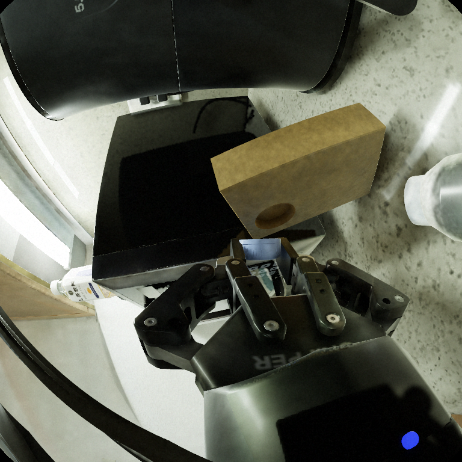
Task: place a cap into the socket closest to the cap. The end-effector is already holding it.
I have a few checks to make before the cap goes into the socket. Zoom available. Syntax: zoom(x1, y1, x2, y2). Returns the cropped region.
zoom(200, 160, 330, 290)
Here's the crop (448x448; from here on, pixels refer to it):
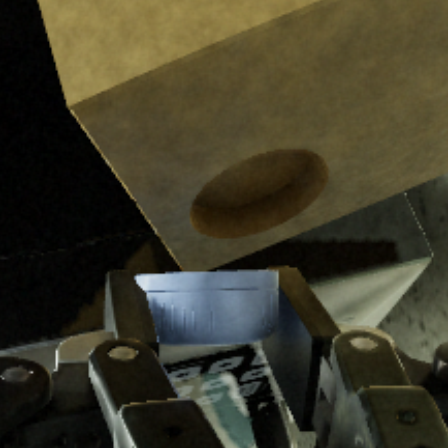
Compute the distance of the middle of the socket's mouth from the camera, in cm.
17.5 cm
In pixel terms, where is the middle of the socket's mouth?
[259, 196]
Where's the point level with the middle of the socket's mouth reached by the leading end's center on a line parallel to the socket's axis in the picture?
[187, 219]
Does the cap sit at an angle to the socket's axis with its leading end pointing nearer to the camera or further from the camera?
nearer
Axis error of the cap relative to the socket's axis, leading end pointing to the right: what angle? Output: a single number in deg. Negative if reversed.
19
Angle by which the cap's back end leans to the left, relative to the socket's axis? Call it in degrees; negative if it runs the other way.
19
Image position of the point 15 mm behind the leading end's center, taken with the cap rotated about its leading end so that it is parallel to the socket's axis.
[226, 333]
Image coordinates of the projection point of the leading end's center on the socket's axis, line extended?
[281, 249]
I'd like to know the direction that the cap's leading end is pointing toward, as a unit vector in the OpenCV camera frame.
[-0.02, -1.00, 0.07]
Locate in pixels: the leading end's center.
[205, 273]
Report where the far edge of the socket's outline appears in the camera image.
[269, 229]
